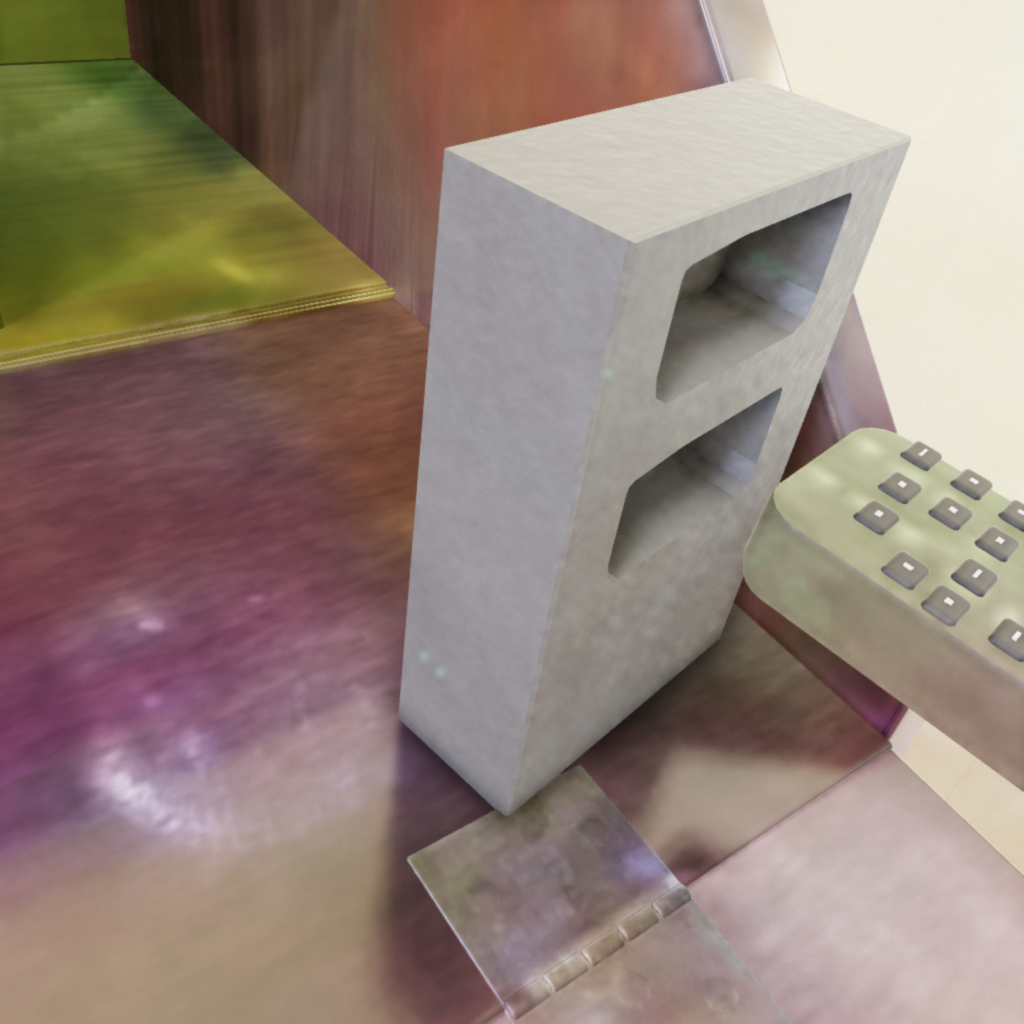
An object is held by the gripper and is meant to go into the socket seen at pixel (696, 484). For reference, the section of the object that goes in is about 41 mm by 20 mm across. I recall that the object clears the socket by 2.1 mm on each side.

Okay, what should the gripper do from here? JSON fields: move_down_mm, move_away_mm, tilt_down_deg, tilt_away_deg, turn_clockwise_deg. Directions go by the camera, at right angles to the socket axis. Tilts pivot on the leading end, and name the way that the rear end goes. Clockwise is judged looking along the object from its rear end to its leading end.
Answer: {"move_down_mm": 8.1, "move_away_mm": -11.9, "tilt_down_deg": -3, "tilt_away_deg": -2, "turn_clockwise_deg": -1}

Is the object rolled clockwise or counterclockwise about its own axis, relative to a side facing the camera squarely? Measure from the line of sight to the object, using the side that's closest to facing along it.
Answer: counterclockwise
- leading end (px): [798, 491]
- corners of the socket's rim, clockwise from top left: [630, 478], [784, 384], [747, 488], [601, 590]
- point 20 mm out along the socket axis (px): [793, 545]
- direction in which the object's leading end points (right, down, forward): [-0.70, -0.56, 0.44]
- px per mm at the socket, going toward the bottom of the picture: 5.8
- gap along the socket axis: 12 mm
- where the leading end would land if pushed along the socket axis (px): [740, 457]
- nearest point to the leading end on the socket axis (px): [755, 521]
